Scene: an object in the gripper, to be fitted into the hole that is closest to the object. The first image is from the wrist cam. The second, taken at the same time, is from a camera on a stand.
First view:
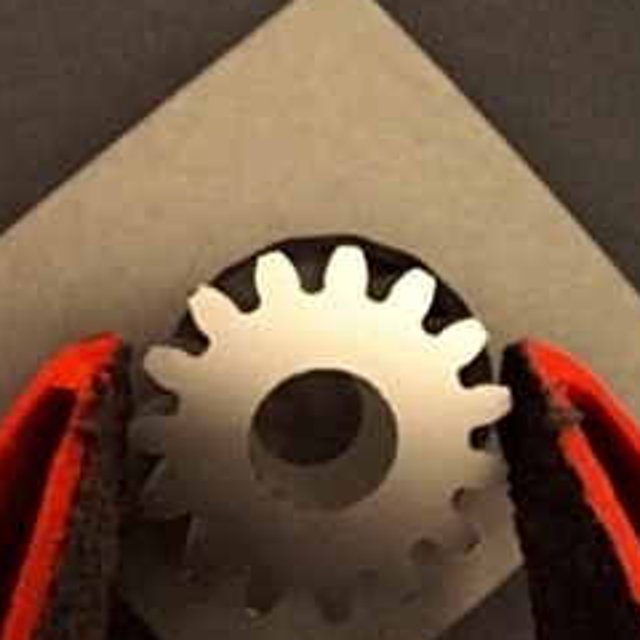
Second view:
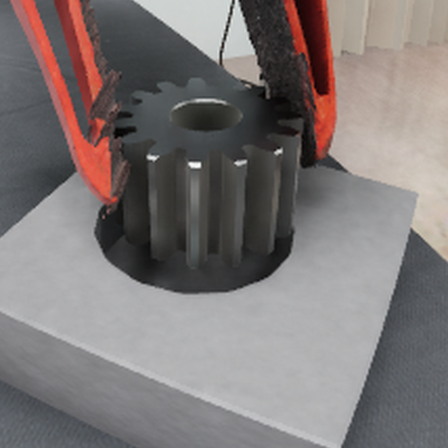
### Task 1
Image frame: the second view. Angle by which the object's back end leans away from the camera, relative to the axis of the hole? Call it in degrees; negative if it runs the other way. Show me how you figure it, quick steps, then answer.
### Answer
Leading end at (204,212)
20 mm back along its center line: (205,136)
If it were straight, that would be at (208,137)
The difference has a component of 0.8 px away from the camera
At about 2.21 px/mm, that's 0.8 / 2.21 = 0.4 mm
Its back end leans asin(0.4 / 20) = 1° that way, so its leading end points toward the camera
=> 1
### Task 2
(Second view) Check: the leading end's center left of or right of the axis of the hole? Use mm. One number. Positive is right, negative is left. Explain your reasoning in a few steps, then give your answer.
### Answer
Leading end at (204,212), hole at (195,225)
Gap along the axis ≈ 1.9 mm
Pushed straight in, it lands at (204,218)
Its miss has a component of 9.2 px right
Scale that way ≈ 4.22 px/mm
Offset = 9.2 / 4.22 = 2.2 mm
=> 2.2
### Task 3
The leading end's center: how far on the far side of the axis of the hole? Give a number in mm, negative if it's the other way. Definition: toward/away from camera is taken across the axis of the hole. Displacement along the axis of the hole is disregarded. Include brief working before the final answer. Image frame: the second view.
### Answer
Leading end at (204,212), hole at (195,225)
Gap along the axis ≈ 1.9 mm
Pushed straight in, it lands at (204,218)
Its miss has a component of 6.9 px away from the camera
Scale that way ≈ 2.54 px/mm
Offset = 6.9 / 2.54 = 2.7 mm
=> 2.7
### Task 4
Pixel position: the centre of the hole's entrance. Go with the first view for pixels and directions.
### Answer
(329,400)
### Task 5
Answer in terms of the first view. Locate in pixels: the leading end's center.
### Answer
(307,411)
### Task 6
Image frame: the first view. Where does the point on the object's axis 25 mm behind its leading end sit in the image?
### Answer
(323,440)
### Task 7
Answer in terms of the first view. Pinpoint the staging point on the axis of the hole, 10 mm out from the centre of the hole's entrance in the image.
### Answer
(335,406)
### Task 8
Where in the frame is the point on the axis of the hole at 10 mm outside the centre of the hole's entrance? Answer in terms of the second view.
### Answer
(196,189)
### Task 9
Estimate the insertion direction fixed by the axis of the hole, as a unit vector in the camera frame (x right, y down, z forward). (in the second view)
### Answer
[0.07, 0.82, 0.57]
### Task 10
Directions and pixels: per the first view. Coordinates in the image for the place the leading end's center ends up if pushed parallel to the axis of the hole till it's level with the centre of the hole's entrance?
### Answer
(306,410)
